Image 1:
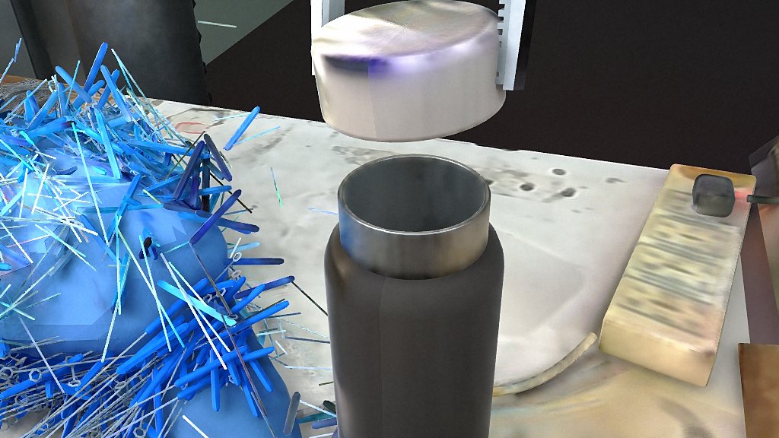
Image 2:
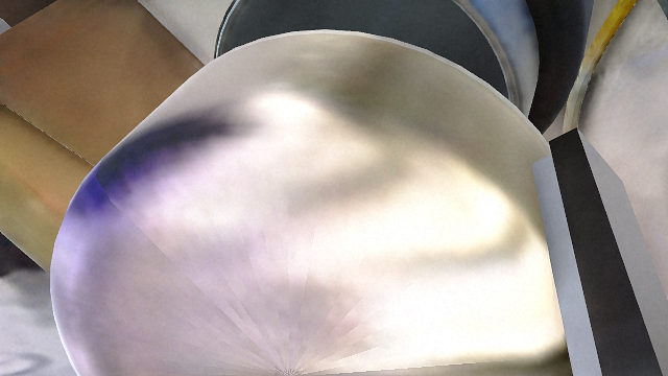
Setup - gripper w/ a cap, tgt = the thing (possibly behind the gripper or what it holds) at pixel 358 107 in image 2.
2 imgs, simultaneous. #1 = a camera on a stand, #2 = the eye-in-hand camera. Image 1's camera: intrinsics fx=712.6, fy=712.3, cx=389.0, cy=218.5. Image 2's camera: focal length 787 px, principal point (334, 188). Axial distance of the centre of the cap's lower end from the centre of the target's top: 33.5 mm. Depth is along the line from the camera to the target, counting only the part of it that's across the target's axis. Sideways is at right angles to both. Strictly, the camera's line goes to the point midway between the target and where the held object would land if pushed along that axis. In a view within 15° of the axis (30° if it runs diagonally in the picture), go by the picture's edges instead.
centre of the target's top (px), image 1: (413, 189)
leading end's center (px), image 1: (412, 99)
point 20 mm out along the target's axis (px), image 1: (414, 143)
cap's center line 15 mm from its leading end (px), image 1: (409, 60)
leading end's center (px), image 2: (348, 247)
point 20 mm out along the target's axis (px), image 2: (322, 167)
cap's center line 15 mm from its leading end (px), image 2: (319, 311)
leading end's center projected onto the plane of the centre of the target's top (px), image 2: (405, 133)
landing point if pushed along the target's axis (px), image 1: (412, 176)
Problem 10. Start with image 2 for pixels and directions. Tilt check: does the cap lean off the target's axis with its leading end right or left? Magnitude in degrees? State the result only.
1° left
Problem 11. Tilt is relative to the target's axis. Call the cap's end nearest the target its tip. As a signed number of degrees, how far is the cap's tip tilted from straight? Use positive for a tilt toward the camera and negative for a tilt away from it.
-5°
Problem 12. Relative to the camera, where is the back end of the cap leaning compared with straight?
Toward the camera
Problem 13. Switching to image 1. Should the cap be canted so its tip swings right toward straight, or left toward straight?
Left
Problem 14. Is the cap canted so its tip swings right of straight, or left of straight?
Right
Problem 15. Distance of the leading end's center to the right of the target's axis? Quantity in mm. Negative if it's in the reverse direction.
0
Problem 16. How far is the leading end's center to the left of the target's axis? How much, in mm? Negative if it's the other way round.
0
